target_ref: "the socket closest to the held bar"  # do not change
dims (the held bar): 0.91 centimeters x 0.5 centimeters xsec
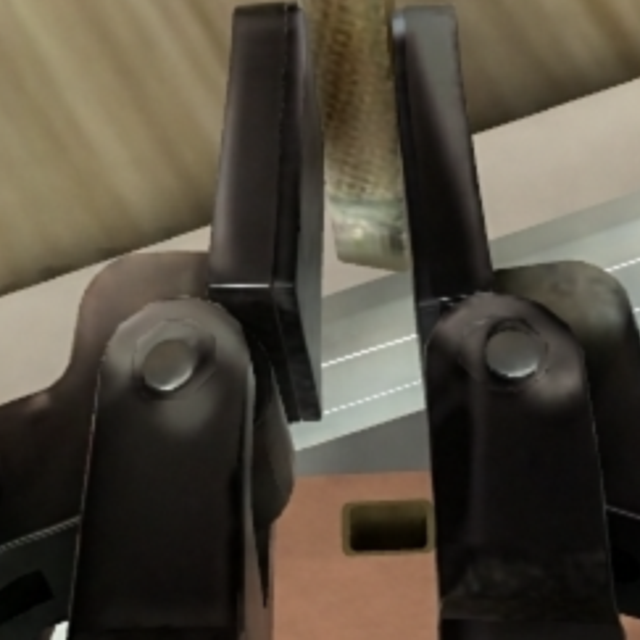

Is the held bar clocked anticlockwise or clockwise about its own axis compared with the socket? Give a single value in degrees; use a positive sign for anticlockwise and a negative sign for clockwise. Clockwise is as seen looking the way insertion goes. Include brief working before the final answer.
Across its leading end, its midline runs from (340, 246) to (414, 258)
Matched to the socket, that would run from (339, 254) to (414, 249)
So it's rolled about 15° clockwise
Answer: -15
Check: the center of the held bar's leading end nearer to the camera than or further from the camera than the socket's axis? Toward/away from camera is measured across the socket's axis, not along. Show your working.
Leading end at (377, 252), socket at (387, 527)
Gap along the axis ≈ 60.1 mm
Pushed straight in, it lands at (401, 541)
Its miss has a component of 15.3 px nearer to the camera
Scale that way ≈ 6.45 px/mm
Offset = 15.3 / 6.45 = 2.4 mm
Answer: Nearer
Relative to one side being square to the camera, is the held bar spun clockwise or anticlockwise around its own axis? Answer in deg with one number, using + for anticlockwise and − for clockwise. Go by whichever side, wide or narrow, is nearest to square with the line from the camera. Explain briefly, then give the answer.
Across its leading end, its midline runs from (340, 246) to (414, 258)
Square to the camera, that would run from (339, 256) to (414, 247)
So it's rolled about 19° clockwise
Answer: -19
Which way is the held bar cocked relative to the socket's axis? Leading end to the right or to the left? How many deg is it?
Right, 1°
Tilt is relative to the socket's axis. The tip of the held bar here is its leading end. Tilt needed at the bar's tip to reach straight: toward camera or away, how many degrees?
Toward, 8°
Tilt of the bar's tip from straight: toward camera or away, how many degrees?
Away, 8°
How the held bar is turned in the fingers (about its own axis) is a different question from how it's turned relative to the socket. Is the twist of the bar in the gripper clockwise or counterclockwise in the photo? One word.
clockwise
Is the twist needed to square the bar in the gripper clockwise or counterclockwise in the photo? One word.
counterclockwise
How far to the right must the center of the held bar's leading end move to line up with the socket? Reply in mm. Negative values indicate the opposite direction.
-1.7
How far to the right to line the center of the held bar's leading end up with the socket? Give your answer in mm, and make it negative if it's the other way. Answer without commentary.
-1.7
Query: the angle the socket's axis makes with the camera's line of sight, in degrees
32°
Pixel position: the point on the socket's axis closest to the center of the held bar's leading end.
(361, 238)
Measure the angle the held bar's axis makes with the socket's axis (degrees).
8°
